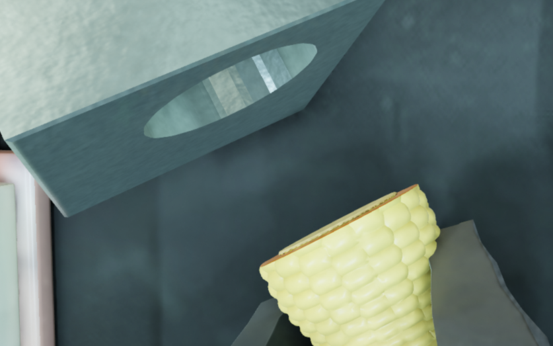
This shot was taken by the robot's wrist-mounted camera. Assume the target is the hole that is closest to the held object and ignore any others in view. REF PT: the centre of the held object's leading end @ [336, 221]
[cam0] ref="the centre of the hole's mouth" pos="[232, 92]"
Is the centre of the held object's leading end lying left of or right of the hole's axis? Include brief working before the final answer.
Leading end at [336, 221], hole at [232, 92]
Gap along the axis ≈ 34.6 mm
Pushed straight in, it lands at [263, 79]
Its miss has a component of 33.0 px right
Scale that way ≈ 4.64 px/mm
Offset = 33.0 / 4.64 = 7.1 mm
=> right
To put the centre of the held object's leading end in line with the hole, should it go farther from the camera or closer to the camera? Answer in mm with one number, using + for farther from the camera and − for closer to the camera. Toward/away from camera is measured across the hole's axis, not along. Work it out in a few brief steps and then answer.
Leading end at [336, 221], hole at [232, 92]
Gap along the axis ≈ 34.6 mm
Pushed straight in, it lands at [263, 79]
Its miss has a component of 2.5 px farther from the camera
Scale that way ≈ 1.03 px/mm
Offset = 2.5 / 1.03 = 2.4 mm
=> -2.4
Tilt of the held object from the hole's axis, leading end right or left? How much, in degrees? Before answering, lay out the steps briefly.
Leading end at [336, 221]
20 mm back along its center line: [380, 307]
If it were straight, that would be at [381, 307]
The difference has a component of 0.5 px left
At about 4.77 px/mm, that's 0.5 / 4.77 = 0.1 mm
Its back end leans asin(0.1 / 20) = 0° that way
=> 0°
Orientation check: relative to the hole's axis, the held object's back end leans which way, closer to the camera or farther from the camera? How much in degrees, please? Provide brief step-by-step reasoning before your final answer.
If it were straight, the held object would be seen about 90° from end-on
It's seen about 92° from end-on
Its back end leans 92 - 90 = 2° farther from the camera, so its leading end points closer to the camera
=> 2° farther
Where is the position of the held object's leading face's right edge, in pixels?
[416, 180]
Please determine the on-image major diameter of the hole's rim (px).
191
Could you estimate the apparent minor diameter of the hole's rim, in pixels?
43
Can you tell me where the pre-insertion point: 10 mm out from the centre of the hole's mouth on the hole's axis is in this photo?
[253, 133]
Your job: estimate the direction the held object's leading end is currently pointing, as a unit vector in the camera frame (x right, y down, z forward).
[-0.46, -0.88, 0.09]
